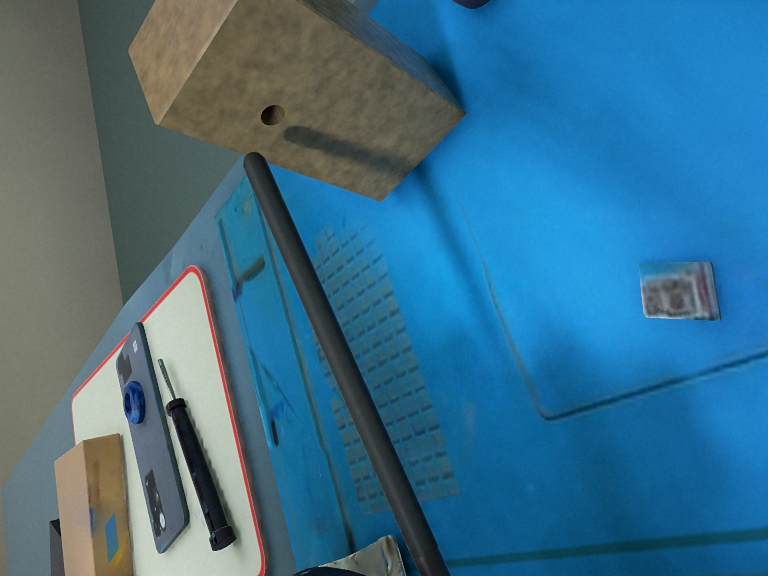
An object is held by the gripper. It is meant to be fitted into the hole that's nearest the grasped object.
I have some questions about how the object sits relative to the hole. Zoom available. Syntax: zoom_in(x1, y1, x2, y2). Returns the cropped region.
zoom_in(150, 80, 320, 250)
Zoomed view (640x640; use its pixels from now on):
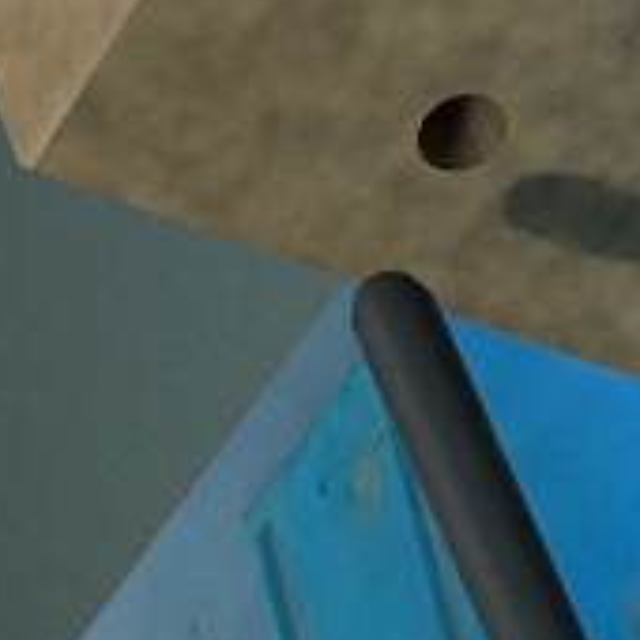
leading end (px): (378, 279)
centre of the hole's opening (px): (462, 133)
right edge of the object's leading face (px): (412, 265)
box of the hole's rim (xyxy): [416, 93, 508, 171]
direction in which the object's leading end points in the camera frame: [-0.42, -0.88, 0.24]
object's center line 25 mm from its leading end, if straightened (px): (500, 539)
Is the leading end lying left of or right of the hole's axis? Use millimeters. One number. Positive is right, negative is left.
-10.3
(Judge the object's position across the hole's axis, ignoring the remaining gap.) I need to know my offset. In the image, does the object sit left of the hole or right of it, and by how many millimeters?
Left of it, 10.3 mm
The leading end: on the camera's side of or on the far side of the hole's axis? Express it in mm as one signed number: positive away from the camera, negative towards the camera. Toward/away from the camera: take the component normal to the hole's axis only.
-3.7
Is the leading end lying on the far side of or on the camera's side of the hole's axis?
camera's side
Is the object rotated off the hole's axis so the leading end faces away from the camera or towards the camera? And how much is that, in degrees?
towards, 12°
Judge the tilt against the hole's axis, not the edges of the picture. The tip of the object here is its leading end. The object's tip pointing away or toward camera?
toward
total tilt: 12°
